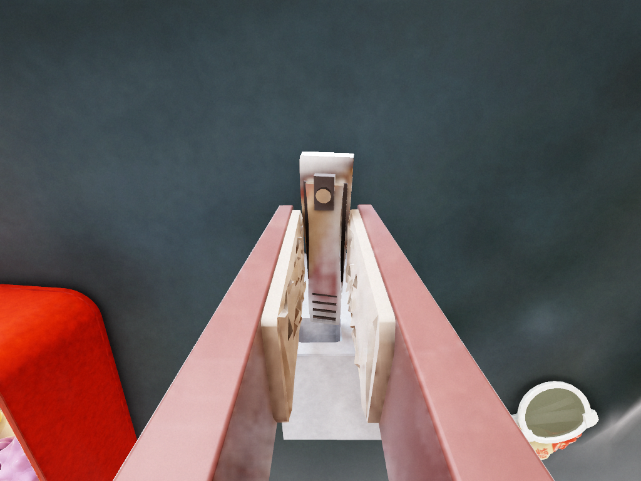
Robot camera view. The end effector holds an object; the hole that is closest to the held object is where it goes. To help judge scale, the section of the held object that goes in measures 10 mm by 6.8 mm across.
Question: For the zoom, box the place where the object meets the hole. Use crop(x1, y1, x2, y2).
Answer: crop(220, 180, 400, 360)
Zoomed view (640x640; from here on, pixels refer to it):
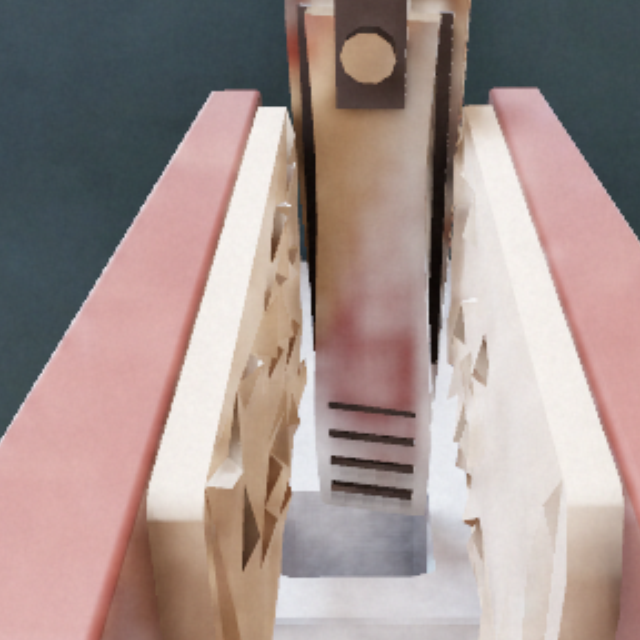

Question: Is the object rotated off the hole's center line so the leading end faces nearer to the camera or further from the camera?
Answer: further

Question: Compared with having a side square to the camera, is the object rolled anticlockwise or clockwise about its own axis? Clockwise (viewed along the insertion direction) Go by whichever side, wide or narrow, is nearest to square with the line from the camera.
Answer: clockwise

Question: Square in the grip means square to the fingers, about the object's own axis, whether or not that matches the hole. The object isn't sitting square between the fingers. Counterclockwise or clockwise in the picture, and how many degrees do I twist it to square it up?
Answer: Counterclockwise, 9°

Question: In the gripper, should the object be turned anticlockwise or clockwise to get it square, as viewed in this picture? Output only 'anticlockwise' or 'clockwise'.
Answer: anticlockwise

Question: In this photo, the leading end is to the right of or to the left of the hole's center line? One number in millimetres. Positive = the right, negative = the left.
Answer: 2.4

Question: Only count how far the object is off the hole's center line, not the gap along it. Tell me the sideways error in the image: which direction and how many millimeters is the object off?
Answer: Right, 2.4 mm

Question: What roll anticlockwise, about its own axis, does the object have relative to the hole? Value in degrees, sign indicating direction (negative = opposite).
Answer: -8

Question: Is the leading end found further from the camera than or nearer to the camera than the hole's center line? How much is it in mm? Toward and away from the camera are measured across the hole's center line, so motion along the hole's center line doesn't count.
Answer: further, 0.3 mm

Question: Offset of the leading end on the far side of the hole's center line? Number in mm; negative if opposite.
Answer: 0.3
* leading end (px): (377, 490)
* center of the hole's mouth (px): (352, 531)
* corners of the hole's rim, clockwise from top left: (278, 491), (428, 490), (436, 577), (266, 577)
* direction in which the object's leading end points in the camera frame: [0.01, 0.80, 0.60]
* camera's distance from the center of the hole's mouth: 9.4 cm
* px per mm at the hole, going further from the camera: 7.2
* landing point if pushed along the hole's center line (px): (377, 528)
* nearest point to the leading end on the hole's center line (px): (351, 493)
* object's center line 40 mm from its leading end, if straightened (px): (373, 70)
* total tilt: 15°
